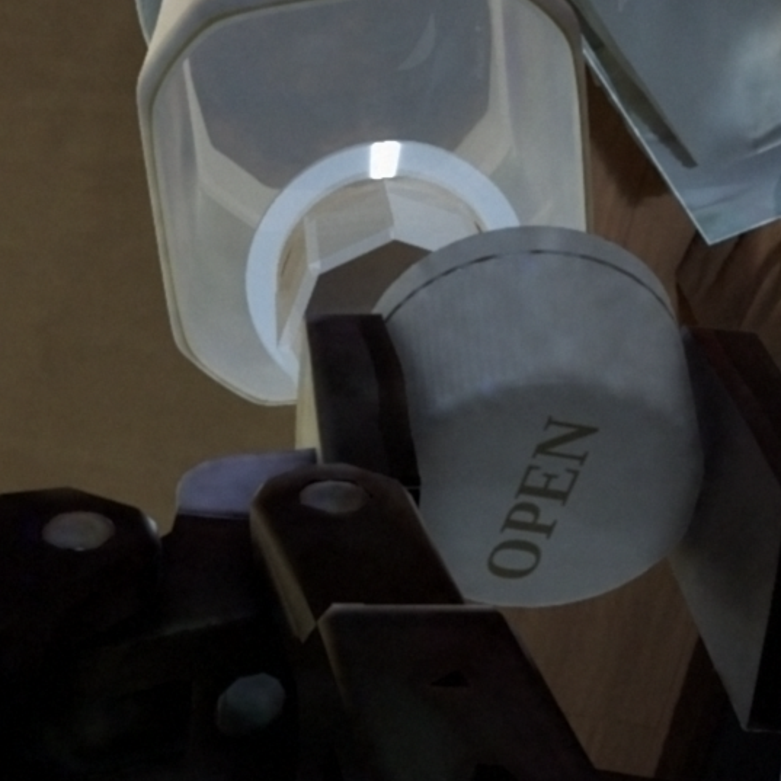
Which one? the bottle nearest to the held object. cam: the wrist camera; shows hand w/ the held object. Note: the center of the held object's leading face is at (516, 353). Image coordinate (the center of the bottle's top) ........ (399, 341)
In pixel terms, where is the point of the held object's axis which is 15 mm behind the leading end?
(533, 454)
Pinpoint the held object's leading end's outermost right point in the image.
(675, 318)
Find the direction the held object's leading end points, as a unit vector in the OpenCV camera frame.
[0.05, -0.65, 0.76]
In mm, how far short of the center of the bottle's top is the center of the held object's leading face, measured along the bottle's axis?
11 mm
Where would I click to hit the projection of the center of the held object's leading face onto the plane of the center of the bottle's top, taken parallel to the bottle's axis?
(501, 313)
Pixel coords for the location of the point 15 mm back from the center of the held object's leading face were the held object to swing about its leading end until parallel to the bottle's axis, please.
(538, 413)
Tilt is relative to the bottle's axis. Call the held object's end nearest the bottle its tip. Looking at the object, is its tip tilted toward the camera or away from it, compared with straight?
toward
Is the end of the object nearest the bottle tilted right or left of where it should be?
right
